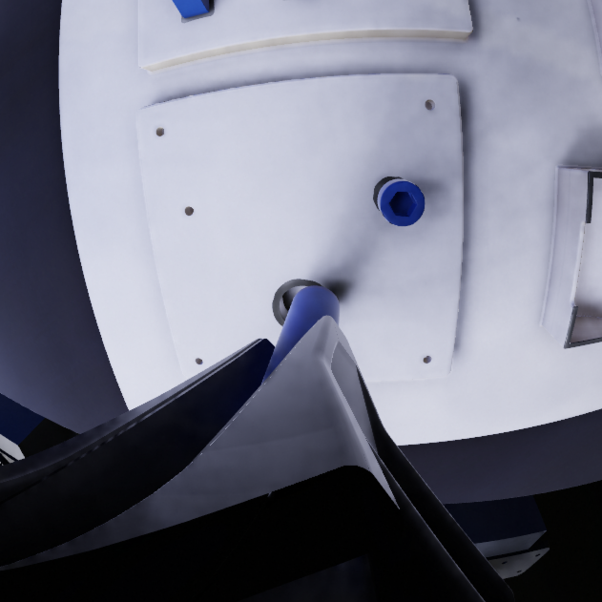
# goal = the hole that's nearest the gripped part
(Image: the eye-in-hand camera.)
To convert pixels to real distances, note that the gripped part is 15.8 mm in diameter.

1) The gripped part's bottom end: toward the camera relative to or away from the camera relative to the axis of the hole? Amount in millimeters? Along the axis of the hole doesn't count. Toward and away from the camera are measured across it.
Toward, 4.7 mm
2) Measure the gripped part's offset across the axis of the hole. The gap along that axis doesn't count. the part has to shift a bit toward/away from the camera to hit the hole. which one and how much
away, 4.7 mm
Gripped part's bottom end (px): (315, 307)
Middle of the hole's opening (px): (303, 308)
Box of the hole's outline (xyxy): [278, 286, 327, 329]
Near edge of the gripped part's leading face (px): (321, 285)
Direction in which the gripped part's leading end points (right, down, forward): [0.13, -0.28, 0.95]
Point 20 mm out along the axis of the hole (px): (295, 336)
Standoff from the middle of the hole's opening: 6.5 mm
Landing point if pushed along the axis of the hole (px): (317, 299)
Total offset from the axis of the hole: 6.2 mm
